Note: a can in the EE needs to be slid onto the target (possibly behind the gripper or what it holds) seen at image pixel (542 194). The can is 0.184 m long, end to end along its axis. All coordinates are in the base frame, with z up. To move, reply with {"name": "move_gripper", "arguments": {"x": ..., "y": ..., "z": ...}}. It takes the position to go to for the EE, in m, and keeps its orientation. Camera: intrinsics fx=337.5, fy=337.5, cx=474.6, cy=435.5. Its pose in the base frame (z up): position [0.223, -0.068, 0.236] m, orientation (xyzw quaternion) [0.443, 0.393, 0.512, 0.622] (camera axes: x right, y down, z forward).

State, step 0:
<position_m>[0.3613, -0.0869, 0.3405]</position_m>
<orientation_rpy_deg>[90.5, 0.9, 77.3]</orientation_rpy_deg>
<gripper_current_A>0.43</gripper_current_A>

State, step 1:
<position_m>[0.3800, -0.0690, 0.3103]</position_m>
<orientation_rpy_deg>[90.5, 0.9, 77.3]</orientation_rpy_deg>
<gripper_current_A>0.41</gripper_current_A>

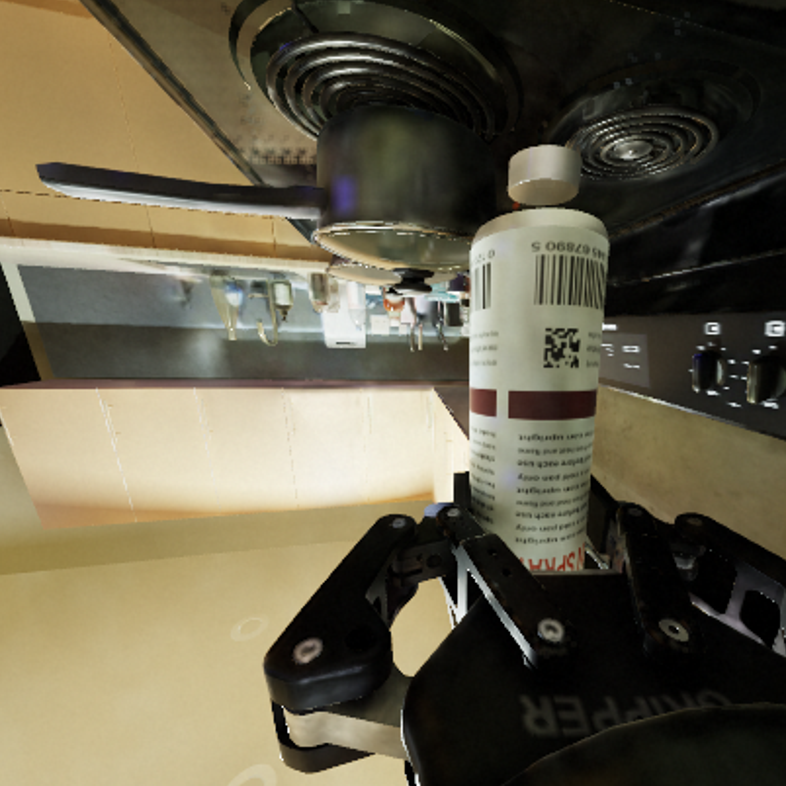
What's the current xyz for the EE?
[0.3800, -0.0690, 0.3103]
